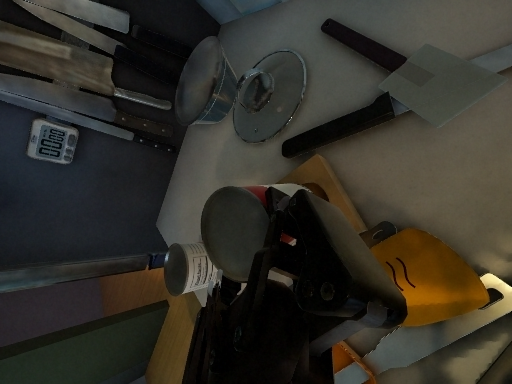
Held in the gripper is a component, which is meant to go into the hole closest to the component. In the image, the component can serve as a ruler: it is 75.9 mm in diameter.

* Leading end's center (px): [291, 212]
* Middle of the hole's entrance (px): [300, 209]
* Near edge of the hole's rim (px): [330, 211]
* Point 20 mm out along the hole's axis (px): [292, 208]
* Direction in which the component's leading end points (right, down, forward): [0.57, -0.07, 0.82]
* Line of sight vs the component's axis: 26°

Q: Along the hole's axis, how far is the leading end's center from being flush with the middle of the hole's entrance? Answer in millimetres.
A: Unclear at this size: roughly 0 to 22 mm. A closer look would help.
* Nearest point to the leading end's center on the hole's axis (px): [295, 208]
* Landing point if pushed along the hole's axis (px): [296, 213]

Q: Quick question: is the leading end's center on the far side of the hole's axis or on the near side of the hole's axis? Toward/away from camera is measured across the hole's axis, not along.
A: Far side

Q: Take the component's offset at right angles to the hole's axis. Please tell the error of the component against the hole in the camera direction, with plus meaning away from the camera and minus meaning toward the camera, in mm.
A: +5.5 mm

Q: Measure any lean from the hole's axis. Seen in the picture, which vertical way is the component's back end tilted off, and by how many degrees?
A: Down, 11°

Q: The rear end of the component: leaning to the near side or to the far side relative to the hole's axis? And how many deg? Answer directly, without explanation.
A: 8° to the near side

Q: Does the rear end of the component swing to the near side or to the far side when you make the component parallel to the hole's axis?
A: Far side

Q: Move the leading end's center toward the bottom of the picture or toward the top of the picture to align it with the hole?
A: Up

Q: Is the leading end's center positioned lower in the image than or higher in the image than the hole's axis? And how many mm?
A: 5.8 mm lower
